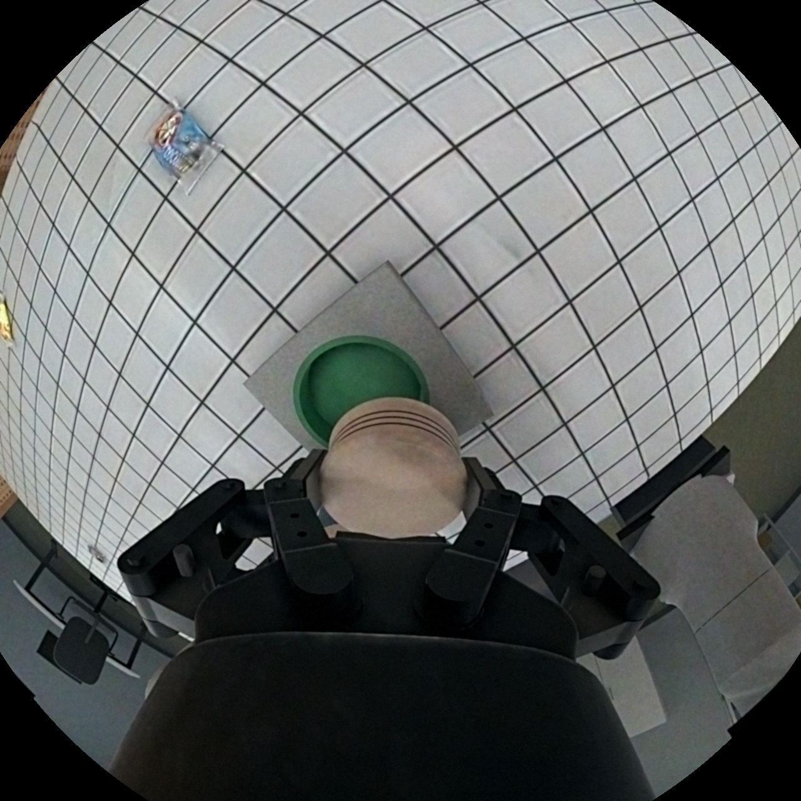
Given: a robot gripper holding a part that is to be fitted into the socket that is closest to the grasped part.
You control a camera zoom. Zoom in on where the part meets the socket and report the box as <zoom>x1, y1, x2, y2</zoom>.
<zoom>250, 280, 550, 580</zoom>
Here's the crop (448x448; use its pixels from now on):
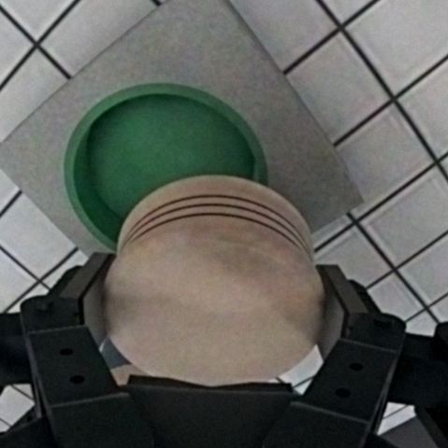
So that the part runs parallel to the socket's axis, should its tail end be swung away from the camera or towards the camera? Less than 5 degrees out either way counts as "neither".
neither
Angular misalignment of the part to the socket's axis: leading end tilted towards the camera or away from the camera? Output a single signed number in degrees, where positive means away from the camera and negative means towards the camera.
-2
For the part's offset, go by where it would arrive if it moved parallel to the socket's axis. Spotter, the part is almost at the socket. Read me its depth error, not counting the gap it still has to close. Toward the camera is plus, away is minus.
-13.9 mm
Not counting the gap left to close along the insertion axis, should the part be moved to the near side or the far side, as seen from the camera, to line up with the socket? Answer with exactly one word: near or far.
near
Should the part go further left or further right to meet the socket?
left
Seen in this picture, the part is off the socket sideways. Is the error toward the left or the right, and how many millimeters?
Toward the right, 20.7 mm
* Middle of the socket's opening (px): [163, 183]
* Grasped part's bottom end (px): [215, 260]
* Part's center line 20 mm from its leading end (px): [213, 302]
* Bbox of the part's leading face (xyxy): [118, 174, 313, 328]
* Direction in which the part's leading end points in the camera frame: [0.01, -0.49, 0.87]
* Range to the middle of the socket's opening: 17.3 cm
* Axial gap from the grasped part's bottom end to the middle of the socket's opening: 23.0 mm
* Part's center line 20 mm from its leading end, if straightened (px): [214, 300]
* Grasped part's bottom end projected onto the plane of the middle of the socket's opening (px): [216, 223]
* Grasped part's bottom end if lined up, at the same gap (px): [155, 217]
